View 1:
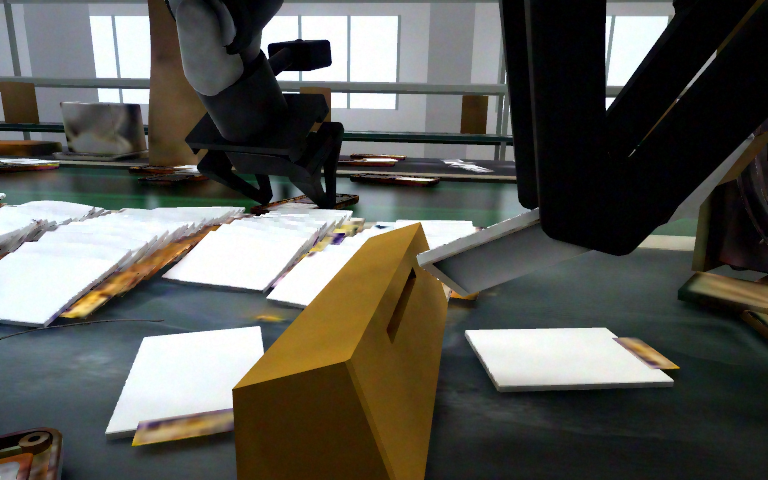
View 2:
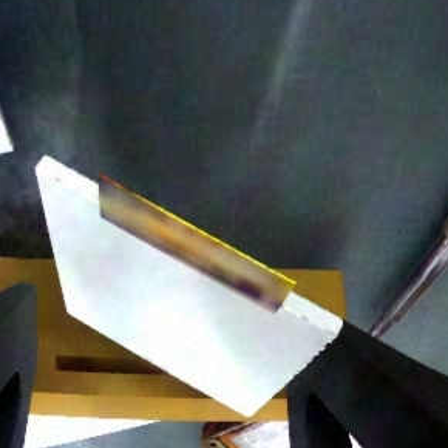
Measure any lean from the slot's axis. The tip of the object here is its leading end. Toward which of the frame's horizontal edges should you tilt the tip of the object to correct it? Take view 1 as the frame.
Toward the top edge
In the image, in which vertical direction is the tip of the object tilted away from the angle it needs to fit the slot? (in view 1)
Down
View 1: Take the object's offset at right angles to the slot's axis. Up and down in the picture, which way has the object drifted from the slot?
Up
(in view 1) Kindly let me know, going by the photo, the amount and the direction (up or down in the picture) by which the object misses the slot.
Up, 1.8 mm
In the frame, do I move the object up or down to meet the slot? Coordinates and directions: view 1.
down
